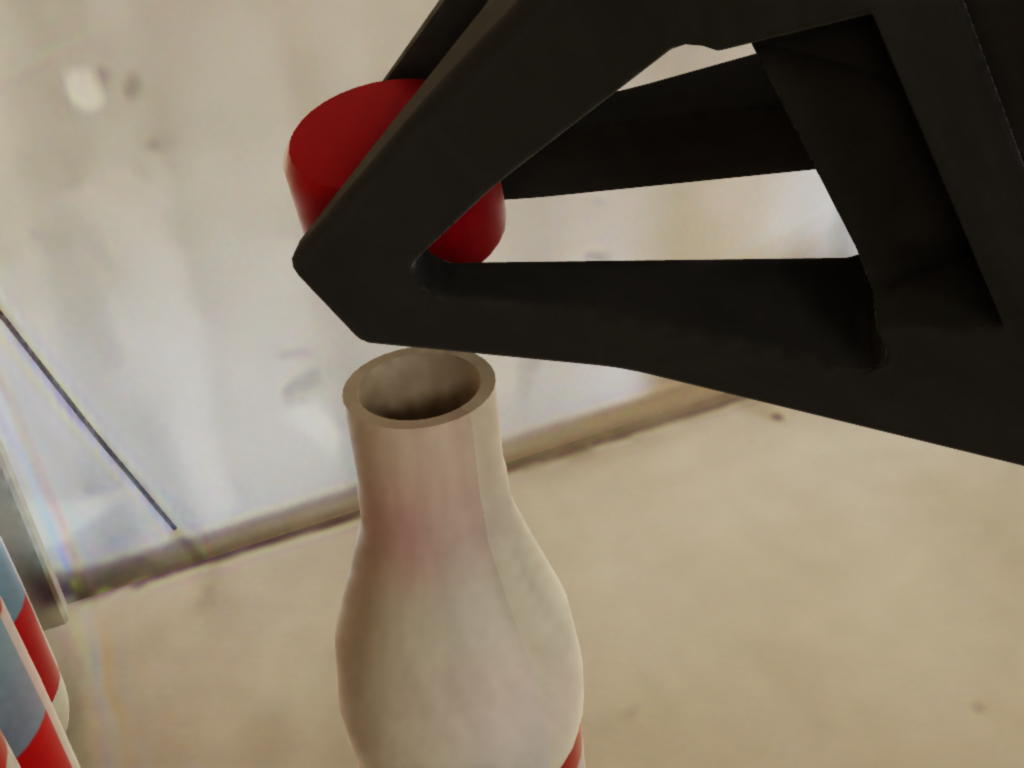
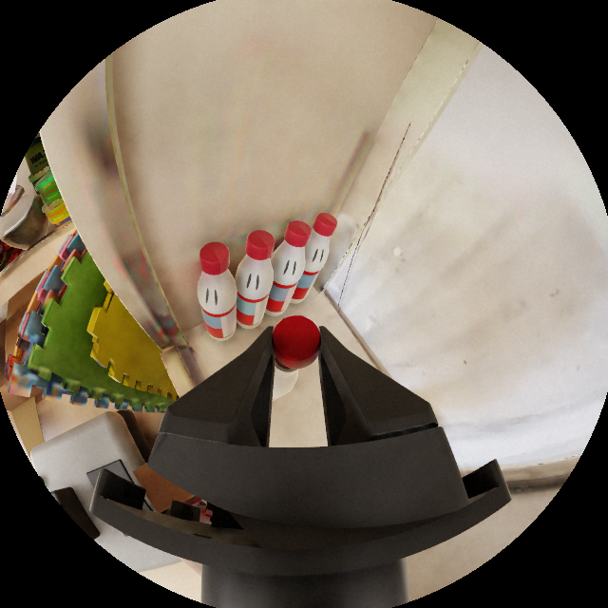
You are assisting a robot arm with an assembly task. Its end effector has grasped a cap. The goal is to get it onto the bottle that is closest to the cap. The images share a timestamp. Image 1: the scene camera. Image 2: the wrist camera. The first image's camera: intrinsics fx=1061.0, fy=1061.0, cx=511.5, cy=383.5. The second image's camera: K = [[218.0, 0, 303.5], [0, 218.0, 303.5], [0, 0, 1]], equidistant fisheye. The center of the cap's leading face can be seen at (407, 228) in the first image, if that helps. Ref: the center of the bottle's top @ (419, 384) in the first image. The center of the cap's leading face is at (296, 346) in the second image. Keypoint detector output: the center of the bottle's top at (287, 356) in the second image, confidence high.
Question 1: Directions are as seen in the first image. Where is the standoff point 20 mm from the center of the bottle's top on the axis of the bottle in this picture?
(400, 252)
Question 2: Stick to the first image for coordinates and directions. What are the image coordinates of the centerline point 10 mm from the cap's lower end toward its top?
(391, 162)
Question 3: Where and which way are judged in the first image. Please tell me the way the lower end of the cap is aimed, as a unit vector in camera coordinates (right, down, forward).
[0.13, 0.68, 0.72]
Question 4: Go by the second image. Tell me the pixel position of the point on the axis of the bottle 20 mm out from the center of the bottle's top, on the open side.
(295, 345)
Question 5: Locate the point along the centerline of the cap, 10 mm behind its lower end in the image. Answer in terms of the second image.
(296, 339)
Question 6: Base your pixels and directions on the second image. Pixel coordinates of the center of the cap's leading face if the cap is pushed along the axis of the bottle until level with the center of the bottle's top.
(287, 358)
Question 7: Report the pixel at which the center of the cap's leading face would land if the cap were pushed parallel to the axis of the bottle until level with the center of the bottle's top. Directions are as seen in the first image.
(429, 385)
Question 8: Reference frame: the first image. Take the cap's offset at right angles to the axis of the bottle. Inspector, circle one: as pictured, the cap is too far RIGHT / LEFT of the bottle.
Right
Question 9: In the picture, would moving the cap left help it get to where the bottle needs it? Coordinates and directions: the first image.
Yes
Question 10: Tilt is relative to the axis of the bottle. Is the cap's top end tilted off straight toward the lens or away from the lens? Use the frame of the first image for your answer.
Toward the lens, 14 degrees.
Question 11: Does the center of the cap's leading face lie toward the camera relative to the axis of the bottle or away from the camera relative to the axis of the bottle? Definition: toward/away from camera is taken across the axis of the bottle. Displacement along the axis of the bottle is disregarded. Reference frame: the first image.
toward
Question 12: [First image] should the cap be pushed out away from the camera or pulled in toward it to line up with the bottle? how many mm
pushed out away from the camera, 0.6 mm
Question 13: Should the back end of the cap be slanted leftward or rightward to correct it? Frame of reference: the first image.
It should be slanted rightward.
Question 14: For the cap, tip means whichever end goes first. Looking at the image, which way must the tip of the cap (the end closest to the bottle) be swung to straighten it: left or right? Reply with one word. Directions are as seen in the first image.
left
